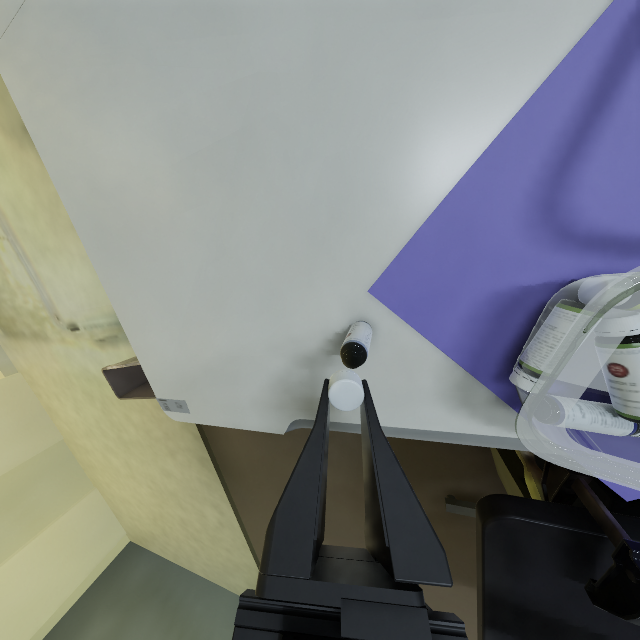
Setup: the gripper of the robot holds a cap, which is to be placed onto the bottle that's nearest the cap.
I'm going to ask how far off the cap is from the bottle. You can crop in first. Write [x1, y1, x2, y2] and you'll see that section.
[300, 330, 400, 430]
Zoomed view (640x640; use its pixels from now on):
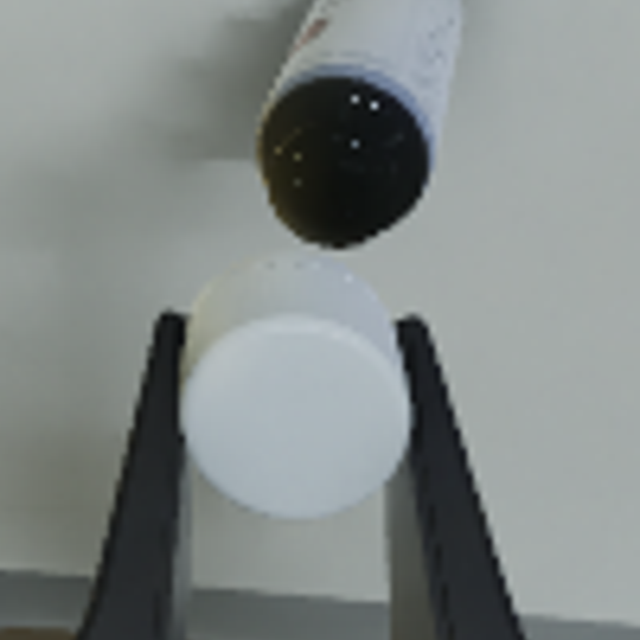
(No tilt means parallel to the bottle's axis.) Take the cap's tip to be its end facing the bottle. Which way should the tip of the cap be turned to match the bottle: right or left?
Right
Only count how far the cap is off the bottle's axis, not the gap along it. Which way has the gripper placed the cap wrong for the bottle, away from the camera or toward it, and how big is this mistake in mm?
Toward the camera, 2.8 mm.
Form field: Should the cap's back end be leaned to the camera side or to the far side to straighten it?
The back end should be leaned 9° to the far side.
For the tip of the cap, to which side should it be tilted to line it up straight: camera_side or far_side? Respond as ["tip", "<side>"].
["tip", "camera_side"]
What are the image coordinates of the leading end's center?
(288, 344)
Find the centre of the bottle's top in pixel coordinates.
(329, 193)
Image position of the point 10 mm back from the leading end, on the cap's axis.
(293, 401)
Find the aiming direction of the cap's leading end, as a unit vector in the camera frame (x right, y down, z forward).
[0.08, -0.23, 0.97]
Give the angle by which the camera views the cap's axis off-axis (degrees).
31
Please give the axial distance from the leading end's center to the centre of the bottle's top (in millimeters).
35.1
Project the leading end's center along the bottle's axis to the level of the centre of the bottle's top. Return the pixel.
(342, 178)
